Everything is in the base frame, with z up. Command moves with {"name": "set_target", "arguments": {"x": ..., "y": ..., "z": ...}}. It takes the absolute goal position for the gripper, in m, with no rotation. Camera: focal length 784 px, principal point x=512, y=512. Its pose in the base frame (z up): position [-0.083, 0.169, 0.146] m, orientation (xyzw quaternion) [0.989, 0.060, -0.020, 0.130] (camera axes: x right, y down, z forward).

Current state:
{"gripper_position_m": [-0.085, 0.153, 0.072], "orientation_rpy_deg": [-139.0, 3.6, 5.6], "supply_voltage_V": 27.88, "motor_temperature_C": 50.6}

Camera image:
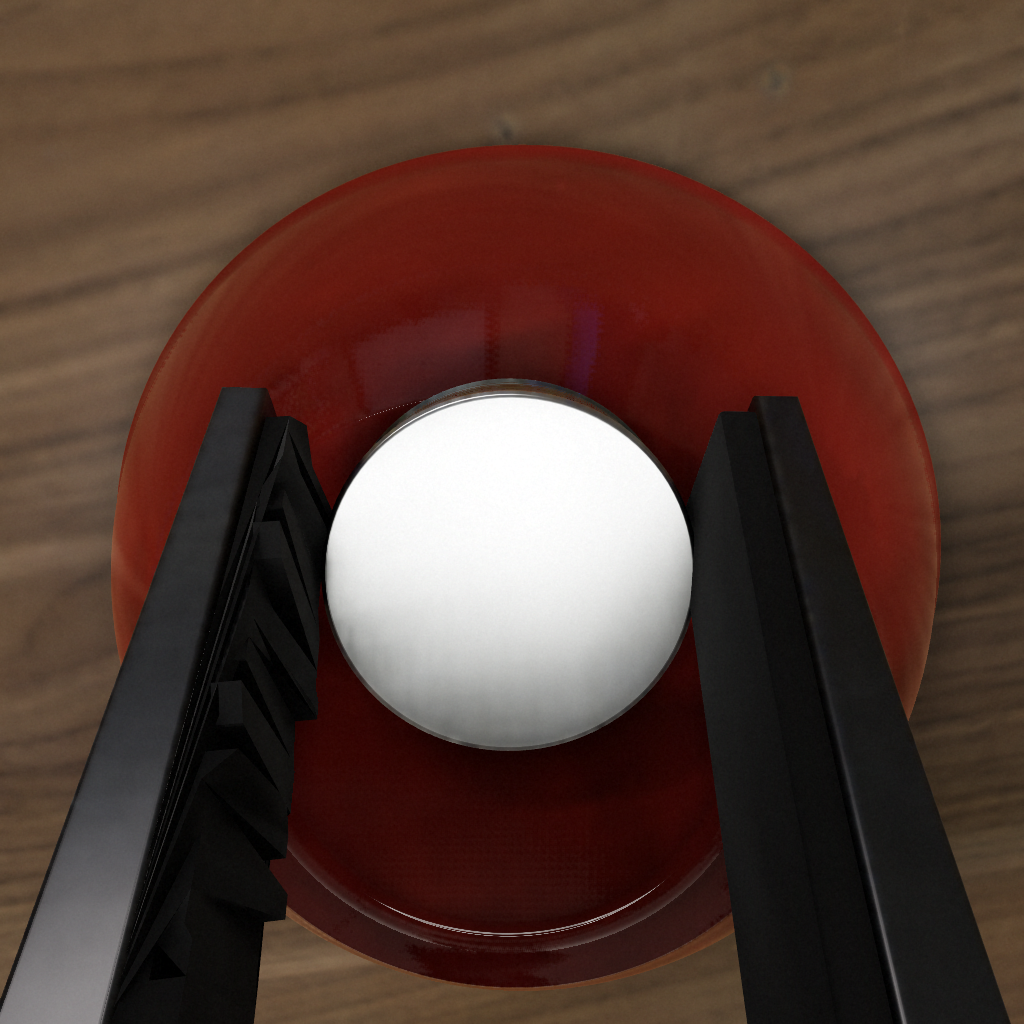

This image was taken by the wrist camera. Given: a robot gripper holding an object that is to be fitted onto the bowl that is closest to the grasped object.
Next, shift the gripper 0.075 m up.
{"name": "set_target", "arguments": {"x": -0.085, "y": 0.153, "z": 0.147}}
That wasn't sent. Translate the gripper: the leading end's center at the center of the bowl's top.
{"name": "set_target", "arguments": {"x": -0.084, "y": 0.127, "z": 0.068}}
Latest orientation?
[-139.0, 3.6, 5.6]
